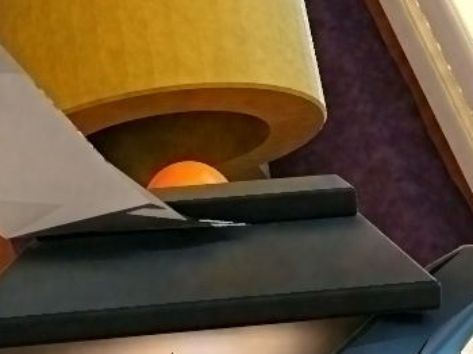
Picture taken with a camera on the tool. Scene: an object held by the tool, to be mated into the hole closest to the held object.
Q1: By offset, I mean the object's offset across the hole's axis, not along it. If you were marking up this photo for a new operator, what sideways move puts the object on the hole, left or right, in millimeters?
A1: Left, 2 mm

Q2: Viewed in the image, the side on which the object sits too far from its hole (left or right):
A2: Right

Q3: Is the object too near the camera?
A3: Yes

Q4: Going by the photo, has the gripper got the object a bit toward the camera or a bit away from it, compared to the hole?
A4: A bit toward the camera, 14 mm.

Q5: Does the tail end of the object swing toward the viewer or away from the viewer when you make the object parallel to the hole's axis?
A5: Toward

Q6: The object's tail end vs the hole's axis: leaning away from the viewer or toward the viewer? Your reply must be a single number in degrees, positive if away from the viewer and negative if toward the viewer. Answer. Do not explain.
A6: 18
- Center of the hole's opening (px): (169, 147)
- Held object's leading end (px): (183, 161)
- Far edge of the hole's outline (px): (174, 173)
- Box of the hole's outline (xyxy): [64, 110, 270, 177]
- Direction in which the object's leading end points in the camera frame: [-0.13, -0.99, -0.05]
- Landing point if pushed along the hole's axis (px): (176, 120)
